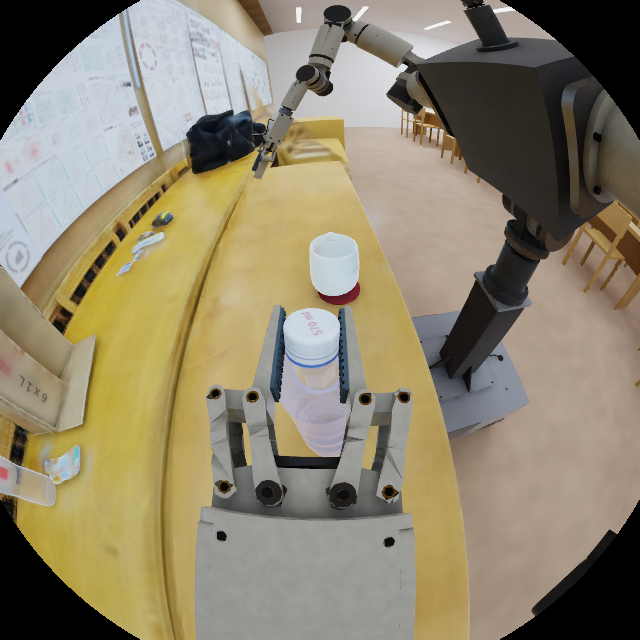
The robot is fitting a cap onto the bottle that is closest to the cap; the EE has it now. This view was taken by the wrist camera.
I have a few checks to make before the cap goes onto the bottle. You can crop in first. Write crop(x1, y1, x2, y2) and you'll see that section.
crop(260, 290, 360, 390)
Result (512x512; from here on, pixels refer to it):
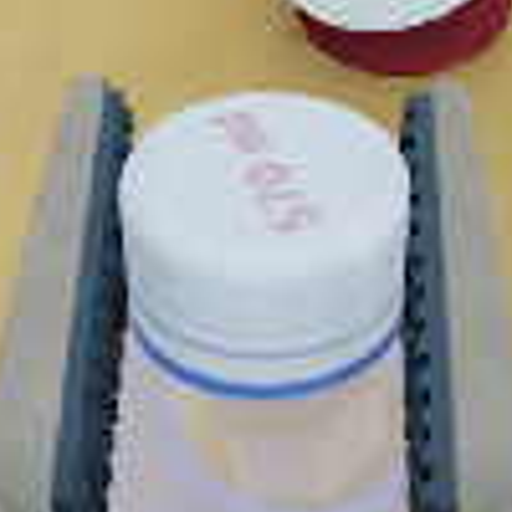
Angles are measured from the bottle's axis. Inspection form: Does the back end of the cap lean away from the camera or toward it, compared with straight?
The back end leans 14° away from the camera.
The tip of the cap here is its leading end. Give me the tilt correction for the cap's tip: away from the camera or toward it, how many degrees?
Away from the camera, 14°
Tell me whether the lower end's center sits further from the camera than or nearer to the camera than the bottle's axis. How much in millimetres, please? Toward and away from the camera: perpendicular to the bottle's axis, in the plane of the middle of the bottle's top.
further, 3.6 mm
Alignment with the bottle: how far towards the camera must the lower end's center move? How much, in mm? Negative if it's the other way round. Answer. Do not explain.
3.6
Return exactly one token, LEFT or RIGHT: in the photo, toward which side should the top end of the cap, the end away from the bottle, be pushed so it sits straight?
LEFT
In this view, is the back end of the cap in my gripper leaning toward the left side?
No
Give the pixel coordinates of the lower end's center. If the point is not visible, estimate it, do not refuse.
(267, 303)
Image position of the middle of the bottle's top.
(275, 351)
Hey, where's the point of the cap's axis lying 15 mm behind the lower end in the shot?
(265, 208)
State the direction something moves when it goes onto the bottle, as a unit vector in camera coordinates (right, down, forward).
[0.08, 0.62, 0.78]
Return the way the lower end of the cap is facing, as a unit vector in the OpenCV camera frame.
[-0.01, 0.80, 0.60]
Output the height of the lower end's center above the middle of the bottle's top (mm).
5.9 mm
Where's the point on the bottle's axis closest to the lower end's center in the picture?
(270, 327)
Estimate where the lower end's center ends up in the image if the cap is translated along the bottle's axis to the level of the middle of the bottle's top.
(272, 327)
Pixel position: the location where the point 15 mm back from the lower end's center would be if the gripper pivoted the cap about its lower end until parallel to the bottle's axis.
(252, 233)
